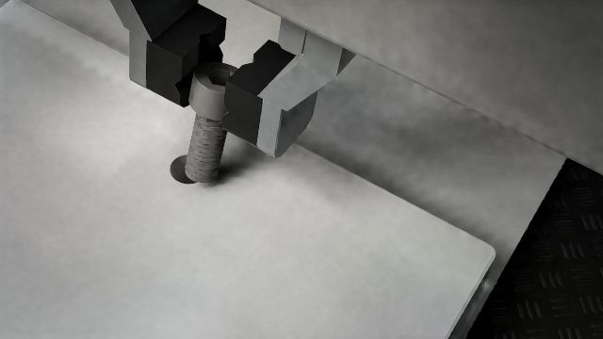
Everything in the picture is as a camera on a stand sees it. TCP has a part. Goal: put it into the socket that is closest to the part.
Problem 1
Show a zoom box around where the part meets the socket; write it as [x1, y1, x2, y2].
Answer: [110, 70, 290, 250]
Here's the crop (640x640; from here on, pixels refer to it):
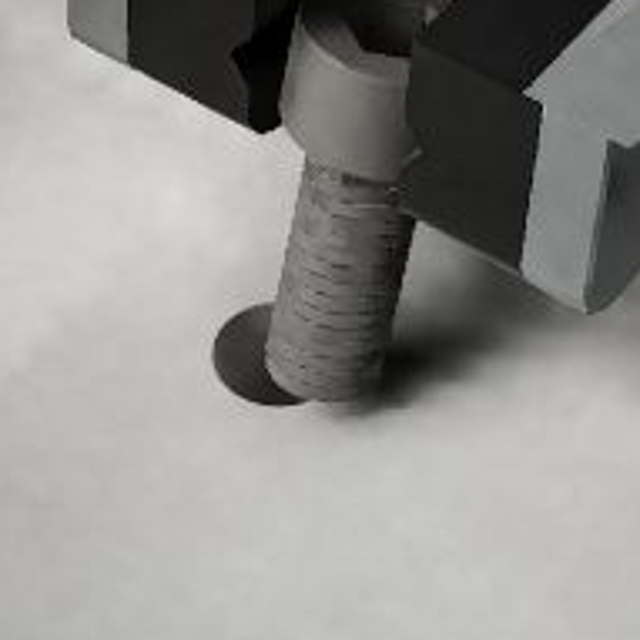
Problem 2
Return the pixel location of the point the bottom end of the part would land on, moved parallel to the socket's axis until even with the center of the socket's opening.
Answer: (322, 382)
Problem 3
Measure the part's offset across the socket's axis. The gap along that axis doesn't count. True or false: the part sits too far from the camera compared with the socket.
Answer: False
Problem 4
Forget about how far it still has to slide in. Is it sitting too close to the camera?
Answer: Yes
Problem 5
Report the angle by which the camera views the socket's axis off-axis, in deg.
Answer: 38°
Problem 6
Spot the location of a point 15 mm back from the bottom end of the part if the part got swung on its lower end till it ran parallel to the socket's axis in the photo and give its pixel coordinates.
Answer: (323, 226)
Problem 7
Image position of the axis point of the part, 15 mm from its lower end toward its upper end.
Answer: (360, 191)
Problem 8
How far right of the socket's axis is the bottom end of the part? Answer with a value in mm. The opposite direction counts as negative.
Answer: 3.0
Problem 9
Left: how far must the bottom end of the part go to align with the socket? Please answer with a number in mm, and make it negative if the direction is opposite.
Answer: 3.0
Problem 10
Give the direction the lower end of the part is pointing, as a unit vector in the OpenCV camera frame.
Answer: [-0.23, 0.77, 0.60]
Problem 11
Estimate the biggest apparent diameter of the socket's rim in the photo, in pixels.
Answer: 130 px
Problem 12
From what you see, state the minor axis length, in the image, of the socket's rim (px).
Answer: 102 px
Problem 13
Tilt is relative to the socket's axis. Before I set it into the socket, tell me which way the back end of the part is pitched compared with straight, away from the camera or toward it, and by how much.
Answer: Away from the camera by 14°
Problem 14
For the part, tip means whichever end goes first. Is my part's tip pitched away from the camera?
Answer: No.
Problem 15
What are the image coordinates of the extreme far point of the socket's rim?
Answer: (279, 301)
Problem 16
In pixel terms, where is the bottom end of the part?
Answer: (322, 365)
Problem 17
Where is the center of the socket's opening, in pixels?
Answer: (279, 352)
